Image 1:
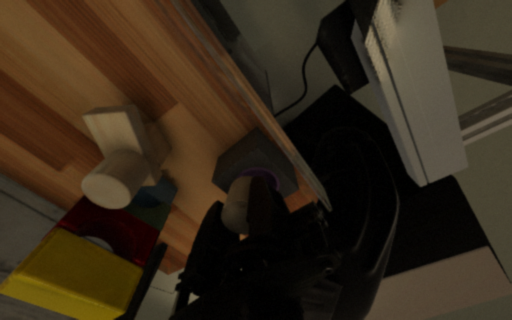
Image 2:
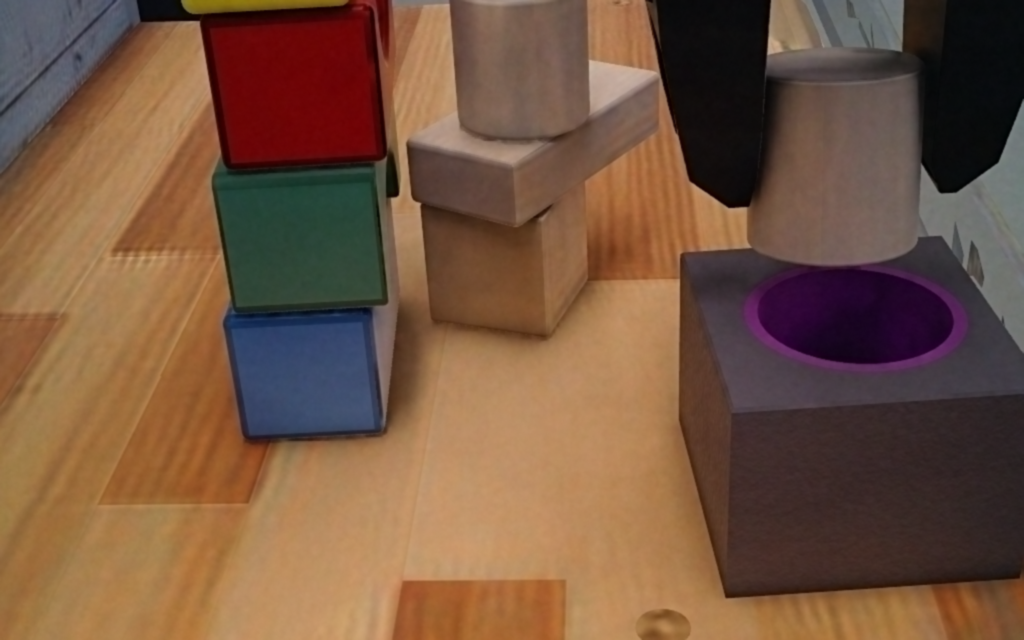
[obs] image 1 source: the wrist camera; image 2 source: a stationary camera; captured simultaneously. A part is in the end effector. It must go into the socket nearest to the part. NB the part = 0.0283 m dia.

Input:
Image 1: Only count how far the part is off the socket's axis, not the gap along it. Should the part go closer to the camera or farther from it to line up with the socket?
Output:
Farther

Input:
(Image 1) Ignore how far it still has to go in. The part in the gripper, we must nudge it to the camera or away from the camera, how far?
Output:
Away from the camera, 3.0 mm.

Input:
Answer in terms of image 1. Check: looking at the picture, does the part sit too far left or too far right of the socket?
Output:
Too far left

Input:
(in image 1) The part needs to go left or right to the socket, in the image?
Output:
Right

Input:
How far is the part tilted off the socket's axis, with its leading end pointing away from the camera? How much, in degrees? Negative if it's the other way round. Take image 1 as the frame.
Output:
+6

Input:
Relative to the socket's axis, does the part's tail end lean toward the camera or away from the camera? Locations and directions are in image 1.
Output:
Toward
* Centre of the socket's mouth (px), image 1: (257, 185)
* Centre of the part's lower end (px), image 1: (248, 191)
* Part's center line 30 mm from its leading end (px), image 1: (242, 218)
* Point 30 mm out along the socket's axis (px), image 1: (257, 213)
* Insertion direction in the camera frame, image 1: [0.00, -0.55, 0.84]
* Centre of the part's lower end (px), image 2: (831, 240)
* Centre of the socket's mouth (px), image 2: (854, 313)
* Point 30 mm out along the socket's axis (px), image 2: (867, 150)
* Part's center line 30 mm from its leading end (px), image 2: (835, 65)
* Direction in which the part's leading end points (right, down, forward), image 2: [0.06, 0.93, 0.36]
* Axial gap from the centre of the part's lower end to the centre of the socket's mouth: 10.8 mm
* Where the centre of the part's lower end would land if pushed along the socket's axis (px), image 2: (827, 295)
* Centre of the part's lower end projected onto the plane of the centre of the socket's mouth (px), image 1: (248, 182)

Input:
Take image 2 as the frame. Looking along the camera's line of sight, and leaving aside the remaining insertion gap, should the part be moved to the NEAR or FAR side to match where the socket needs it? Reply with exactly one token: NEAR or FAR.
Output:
NEAR
